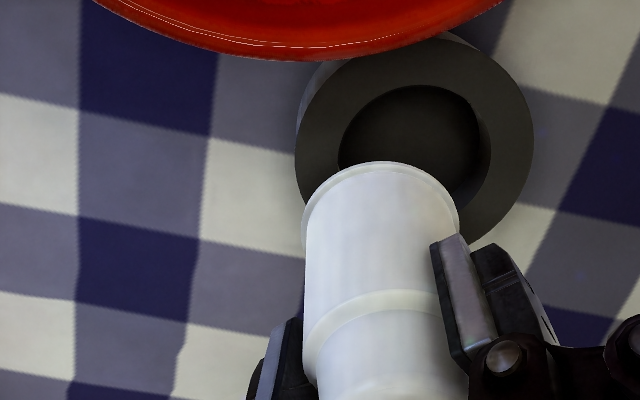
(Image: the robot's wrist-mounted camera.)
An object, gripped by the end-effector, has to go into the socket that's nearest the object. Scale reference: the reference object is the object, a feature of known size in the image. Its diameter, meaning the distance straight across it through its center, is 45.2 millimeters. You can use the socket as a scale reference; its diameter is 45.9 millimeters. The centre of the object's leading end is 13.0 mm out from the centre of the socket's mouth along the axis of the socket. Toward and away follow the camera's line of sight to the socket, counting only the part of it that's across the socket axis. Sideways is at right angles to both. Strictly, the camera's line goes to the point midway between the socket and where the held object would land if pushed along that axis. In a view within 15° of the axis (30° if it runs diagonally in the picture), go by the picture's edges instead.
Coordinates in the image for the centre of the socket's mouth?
[414, 160]
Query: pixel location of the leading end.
[378, 229]
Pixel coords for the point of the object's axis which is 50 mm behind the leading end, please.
[395, 358]
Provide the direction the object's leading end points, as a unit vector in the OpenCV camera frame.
[0.02, -0.50, 0.86]
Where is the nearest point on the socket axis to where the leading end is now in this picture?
[422, 177]
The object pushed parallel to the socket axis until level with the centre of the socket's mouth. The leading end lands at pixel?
[374, 209]
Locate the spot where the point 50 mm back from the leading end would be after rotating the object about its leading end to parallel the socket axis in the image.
[406, 343]
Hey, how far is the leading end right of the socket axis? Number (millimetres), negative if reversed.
-16
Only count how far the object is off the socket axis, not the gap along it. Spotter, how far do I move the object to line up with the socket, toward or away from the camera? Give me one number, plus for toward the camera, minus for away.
+11 mm
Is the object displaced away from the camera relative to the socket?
Yes
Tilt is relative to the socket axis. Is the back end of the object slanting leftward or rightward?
It slants leftward.
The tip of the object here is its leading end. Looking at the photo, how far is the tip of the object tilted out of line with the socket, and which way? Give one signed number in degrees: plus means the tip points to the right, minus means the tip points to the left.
4°
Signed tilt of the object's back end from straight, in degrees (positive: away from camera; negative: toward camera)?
+4°
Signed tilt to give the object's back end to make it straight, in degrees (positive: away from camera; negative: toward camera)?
-4°
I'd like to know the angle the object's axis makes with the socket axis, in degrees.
5 degrees
